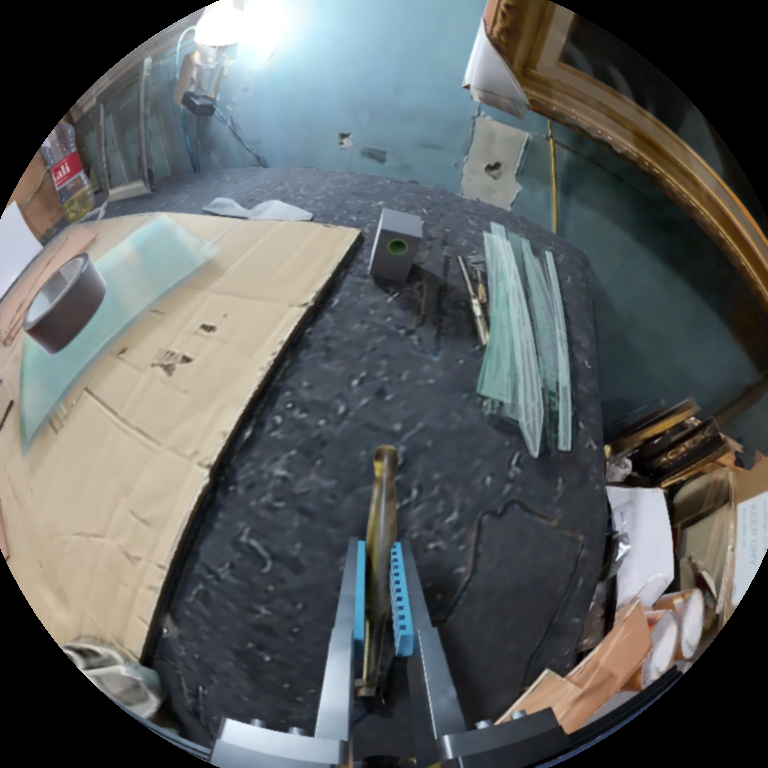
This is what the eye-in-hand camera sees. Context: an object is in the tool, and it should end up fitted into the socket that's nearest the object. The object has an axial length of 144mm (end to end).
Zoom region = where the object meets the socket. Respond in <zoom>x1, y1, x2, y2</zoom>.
<zoom>160, 170, 590, 600</zoom>
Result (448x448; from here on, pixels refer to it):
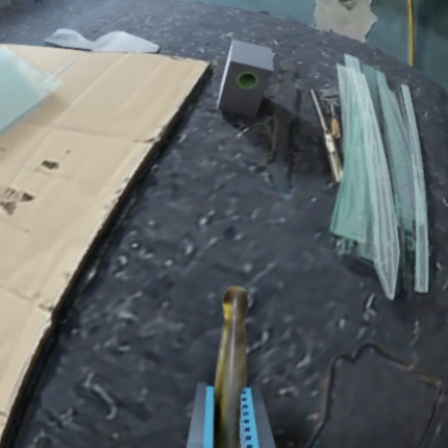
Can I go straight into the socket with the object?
No. Swing the object's rear end 12° toward the camera, pivoting on its leading end. Shift the object 1 mm away from the camera. Then guide it straight in.
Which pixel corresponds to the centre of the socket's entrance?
[247, 80]
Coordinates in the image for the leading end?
[236, 286]
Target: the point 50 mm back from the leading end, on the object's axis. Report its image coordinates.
[227, 405]
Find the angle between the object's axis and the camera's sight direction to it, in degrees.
84°
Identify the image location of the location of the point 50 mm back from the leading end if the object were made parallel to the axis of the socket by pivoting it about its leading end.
[229, 410]
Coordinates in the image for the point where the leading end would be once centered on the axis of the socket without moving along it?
[237, 287]
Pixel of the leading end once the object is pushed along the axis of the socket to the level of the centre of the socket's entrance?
[246, 79]
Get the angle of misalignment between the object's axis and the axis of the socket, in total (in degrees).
12°
